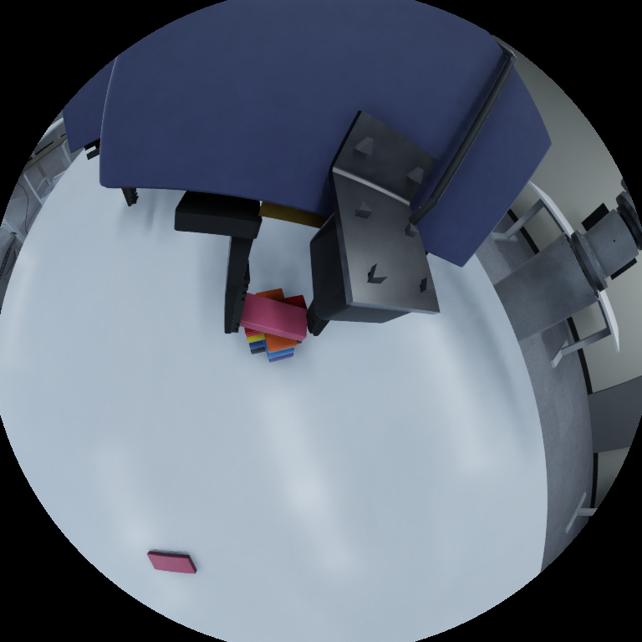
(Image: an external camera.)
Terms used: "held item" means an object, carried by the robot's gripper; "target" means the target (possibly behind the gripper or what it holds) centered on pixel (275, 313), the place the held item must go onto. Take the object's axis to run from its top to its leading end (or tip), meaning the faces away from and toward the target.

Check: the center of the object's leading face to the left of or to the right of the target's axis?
Left
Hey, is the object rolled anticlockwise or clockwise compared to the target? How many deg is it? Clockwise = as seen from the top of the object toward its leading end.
Clockwise, 22.1°
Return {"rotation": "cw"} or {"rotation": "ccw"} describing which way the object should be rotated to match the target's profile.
{"rotation": "ccw"}
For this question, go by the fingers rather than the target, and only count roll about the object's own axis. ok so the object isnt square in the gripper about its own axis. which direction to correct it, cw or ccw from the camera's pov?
ccw
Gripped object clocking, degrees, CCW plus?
-13.2°
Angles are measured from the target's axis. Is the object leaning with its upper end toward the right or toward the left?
Its upper end is leaning toward the right.
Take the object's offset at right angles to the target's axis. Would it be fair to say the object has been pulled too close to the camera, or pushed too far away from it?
pulled
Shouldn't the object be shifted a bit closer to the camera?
No
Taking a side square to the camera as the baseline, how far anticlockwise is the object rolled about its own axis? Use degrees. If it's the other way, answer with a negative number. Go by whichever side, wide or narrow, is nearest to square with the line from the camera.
17.6
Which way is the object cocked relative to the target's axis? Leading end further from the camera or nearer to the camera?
Nearer
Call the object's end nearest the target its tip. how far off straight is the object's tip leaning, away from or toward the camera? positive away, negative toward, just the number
-5.0°
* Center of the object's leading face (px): (270, 319)
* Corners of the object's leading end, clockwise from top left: (239, 296), (304, 314), (302, 342), (232, 324)
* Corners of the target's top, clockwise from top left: (239, 306), (303, 293), (311, 320), (245, 334)
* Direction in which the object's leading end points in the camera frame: [-0.43, 0.43, 0.79]
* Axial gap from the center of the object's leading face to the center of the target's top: 8 mm
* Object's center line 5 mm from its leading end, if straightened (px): (270, 315)
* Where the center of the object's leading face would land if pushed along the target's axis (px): (270, 323)
